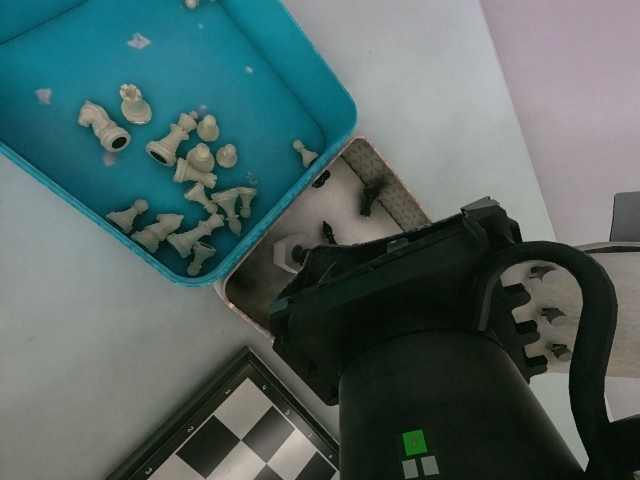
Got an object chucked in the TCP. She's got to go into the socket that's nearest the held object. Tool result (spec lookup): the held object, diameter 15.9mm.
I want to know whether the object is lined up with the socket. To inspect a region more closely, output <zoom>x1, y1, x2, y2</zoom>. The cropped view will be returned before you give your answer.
<zoom>240, 210, 340, 310</zoom>
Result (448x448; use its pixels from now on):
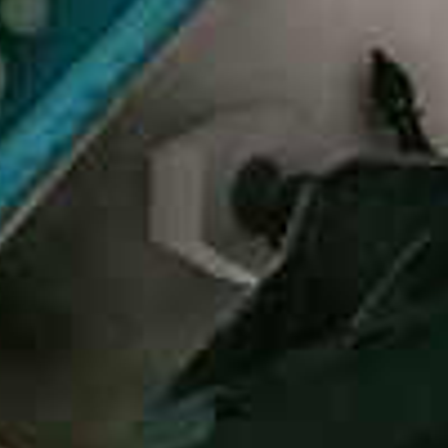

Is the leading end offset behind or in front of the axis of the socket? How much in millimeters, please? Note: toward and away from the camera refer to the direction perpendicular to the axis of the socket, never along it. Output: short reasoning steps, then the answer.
Leading end at (299, 217), socket at (275, 197)
Gap along the axis ≈ 0.7 mm
Pushed straight in, it lands at (298, 216)
Its miss has a component of 23.8 px away from the viewer
Scale that way ≈ 5.16 px/mm
Offset = 23.8 / 5.16 = 4.6 mm
=> Behind, 4.6 mm
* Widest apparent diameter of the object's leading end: 89 px
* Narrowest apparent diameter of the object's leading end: 79 px
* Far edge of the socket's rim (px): (318, 200)
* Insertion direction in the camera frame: [-0.45, 0.03, 0.89]
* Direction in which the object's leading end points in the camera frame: [-0.50, 0.04, 0.86]
